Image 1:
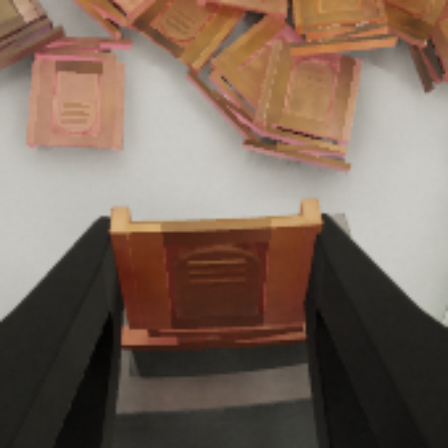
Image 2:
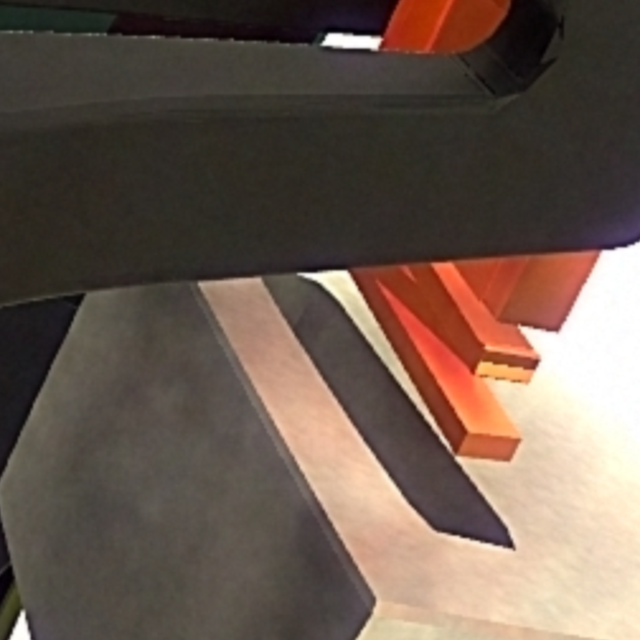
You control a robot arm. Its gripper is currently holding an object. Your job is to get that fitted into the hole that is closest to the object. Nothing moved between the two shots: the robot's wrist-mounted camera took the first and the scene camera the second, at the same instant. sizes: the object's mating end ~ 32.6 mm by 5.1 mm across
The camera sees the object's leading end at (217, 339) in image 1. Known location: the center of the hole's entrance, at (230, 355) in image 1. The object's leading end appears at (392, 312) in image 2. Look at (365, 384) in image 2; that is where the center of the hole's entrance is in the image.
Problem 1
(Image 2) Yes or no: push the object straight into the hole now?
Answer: No. Tilt the object's back end 4.9° to the right and 9.6° away from the viewer, pivoting on its leading end. Move the object 1.5 mm toward the viewer. Then push it straight in.

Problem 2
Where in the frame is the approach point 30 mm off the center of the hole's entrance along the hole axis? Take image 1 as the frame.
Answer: (212, 242)

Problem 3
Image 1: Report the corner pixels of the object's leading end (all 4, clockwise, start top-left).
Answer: (123, 330), (309, 323), (312, 342), (122, 350)

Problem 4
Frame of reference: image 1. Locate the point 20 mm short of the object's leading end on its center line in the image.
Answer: (216, 279)

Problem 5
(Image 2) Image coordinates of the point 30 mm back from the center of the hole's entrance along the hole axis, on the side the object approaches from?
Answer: (589, 10)

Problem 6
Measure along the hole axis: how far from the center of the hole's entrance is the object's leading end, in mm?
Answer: 5.2 mm

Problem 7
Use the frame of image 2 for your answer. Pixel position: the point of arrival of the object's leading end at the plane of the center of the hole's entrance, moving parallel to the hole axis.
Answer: (357, 372)

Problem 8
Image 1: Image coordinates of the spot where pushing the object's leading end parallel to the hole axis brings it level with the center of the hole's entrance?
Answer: (220, 355)
